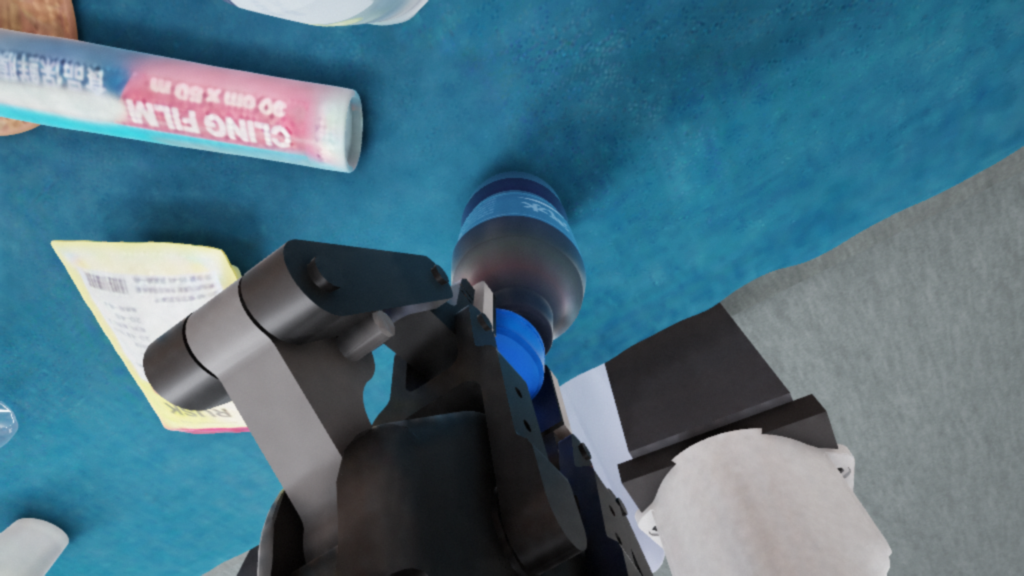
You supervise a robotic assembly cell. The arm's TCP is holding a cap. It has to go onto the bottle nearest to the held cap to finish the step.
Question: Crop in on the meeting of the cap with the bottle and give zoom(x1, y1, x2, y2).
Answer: zoom(390, 260, 600, 470)
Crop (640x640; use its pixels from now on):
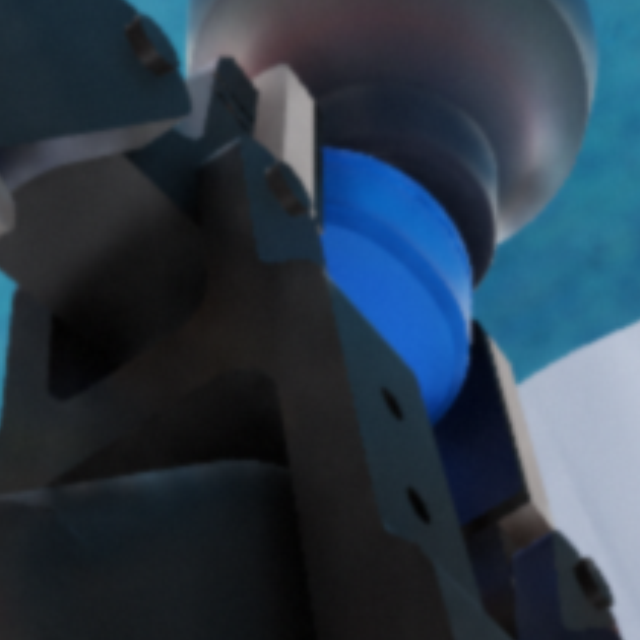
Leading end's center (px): (330, 275)
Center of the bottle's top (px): (382, 245)
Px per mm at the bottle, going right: 8.4
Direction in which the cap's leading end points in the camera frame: [0.05, -0.40, 0.91]
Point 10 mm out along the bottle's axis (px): (382, 296)
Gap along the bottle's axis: 3.7 mm
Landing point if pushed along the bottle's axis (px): (331, 256)

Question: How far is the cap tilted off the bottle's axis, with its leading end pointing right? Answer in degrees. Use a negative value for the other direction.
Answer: 3

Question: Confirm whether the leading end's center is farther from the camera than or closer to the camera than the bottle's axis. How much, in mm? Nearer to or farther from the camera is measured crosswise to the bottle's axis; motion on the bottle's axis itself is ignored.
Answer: 1.9 mm farther

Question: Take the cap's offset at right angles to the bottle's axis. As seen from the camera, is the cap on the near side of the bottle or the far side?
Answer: far

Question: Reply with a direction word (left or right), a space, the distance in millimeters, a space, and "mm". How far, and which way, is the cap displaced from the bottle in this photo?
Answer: left 6.1 mm

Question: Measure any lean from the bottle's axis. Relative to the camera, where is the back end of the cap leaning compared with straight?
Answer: Toward the camera

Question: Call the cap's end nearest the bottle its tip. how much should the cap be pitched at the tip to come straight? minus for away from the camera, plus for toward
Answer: +5°
